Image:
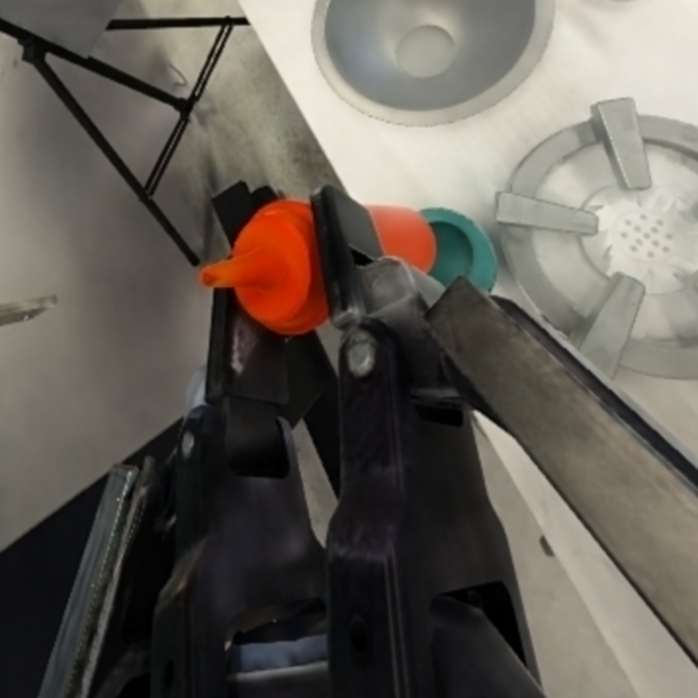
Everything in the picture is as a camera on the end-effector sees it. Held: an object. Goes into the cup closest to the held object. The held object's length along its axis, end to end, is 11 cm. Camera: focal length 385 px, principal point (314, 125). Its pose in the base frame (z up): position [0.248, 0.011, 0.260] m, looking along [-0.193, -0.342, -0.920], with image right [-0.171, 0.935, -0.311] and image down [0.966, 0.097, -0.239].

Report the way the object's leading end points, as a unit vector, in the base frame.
[-0.08, 0.26, -0.96]

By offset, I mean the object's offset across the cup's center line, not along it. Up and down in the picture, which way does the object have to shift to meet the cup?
Down

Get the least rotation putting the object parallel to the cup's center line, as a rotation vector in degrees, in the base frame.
[-15, -4, 0]

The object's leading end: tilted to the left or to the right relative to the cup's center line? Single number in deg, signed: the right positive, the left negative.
15

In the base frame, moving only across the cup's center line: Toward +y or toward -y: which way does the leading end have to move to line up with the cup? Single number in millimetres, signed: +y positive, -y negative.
18.1

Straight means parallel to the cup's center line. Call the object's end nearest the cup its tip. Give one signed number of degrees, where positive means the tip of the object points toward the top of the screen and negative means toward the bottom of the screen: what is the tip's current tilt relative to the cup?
2

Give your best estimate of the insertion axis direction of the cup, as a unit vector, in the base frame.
[0.00, 0.00, -1.00]
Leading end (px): (398, 243)
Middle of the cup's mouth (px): (439, 261)
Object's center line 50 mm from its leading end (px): (344, 253)
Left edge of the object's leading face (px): (364, 242)
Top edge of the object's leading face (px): (396, 205)
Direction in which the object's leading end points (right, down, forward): [0.55, 0.18, 0.81]
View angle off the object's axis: 22 deg
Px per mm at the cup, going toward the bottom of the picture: 2.3

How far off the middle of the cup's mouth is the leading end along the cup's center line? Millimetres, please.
Unclear from nearly end-on: probably 3 to 23 mm. A look from the side would settle it.
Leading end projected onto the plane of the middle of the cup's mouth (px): (400, 243)
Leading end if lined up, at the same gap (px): (439, 262)
